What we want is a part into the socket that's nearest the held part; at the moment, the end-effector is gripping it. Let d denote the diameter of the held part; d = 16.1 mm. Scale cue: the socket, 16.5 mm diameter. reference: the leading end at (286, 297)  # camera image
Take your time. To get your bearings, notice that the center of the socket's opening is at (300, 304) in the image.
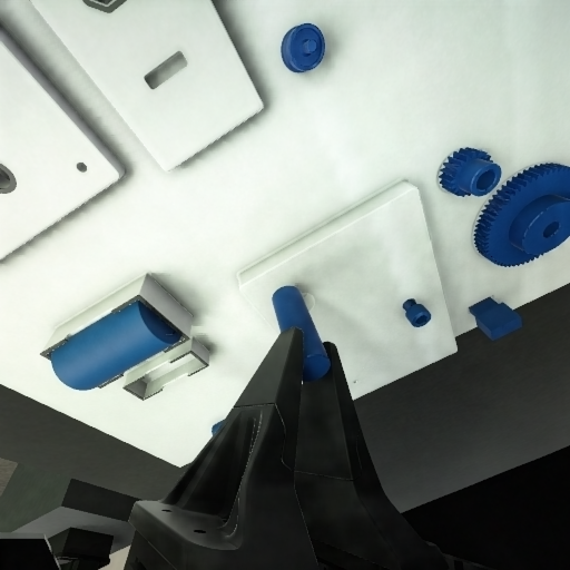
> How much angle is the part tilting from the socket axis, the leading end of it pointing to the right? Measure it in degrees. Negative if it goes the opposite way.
-1.8
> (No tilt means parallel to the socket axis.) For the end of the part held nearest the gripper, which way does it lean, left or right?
right
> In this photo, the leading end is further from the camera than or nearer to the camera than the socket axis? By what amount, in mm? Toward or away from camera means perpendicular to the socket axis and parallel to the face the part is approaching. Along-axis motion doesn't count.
15.1 mm nearer
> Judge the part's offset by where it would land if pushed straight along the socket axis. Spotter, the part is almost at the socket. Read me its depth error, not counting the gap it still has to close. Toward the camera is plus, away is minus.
+15.1 mm
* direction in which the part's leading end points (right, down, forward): [-0.20, -0.55, 0.81]
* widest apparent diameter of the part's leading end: 30 px
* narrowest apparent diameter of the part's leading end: 23 px
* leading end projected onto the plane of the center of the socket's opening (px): (283, 288)
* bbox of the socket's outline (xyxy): [286, 292, 314, 314]
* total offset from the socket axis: 16.4 mm
